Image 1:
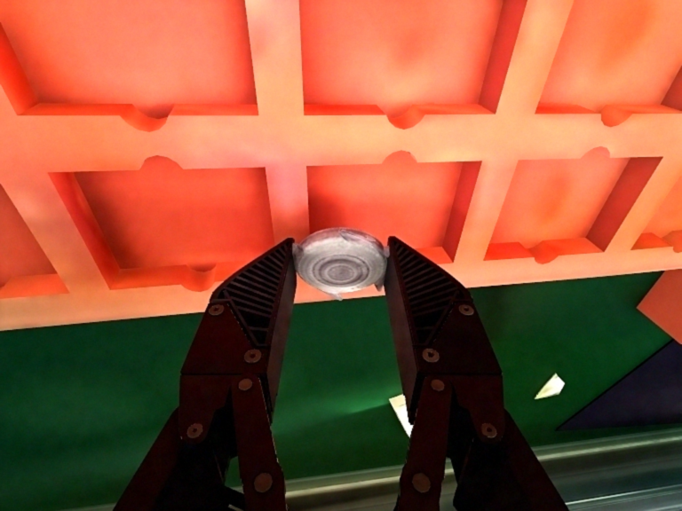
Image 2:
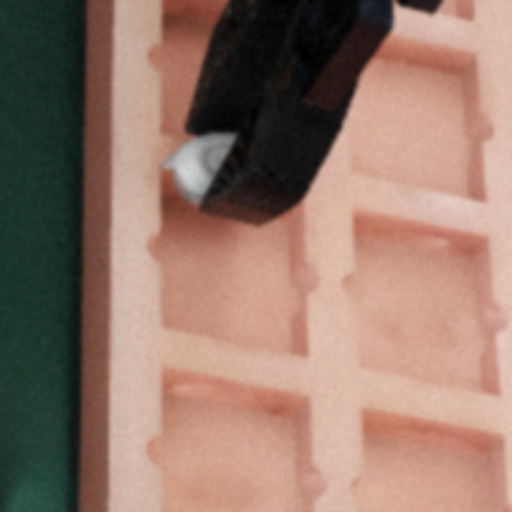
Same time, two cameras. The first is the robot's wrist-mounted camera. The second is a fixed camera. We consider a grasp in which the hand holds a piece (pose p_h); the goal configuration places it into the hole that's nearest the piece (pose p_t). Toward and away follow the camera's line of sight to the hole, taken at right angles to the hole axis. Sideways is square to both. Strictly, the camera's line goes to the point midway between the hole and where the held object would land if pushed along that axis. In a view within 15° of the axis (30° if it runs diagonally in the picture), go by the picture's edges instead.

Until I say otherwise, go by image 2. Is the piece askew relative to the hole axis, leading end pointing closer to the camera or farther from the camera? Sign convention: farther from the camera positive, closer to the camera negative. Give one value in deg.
-1.6
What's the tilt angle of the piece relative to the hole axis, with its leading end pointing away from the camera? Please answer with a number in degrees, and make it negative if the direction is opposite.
-1.6
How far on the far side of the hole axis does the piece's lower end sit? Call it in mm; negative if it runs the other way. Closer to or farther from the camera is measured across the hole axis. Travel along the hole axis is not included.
20.9
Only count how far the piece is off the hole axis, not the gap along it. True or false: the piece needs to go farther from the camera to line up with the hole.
False
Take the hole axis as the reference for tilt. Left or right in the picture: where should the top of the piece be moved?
Right
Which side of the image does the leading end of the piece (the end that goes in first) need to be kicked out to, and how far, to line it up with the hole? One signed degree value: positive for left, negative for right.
17.8°
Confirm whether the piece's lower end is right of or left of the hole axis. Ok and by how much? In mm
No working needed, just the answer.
18.8 mm left
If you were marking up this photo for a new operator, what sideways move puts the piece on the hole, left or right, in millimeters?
Right, 18.8 mm
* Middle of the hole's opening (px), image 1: (390, 220)
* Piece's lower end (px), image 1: (340, 254)
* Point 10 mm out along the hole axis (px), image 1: (396, 231)
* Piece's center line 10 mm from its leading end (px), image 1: (340, 272)
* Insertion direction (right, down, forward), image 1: [-0.17, -0.60, 0.78]
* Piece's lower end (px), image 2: (226, 181)
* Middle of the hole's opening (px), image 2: (233, 261)
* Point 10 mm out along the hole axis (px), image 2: (242, 246)
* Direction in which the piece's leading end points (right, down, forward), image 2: [-0.10, 0.73, 0.67]
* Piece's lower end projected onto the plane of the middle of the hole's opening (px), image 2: (212, 203)
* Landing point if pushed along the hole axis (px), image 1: (335, 238)
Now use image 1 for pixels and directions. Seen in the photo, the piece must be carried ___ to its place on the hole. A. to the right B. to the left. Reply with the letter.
A
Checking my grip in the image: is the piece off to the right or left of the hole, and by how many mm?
Left, 28.0 mm
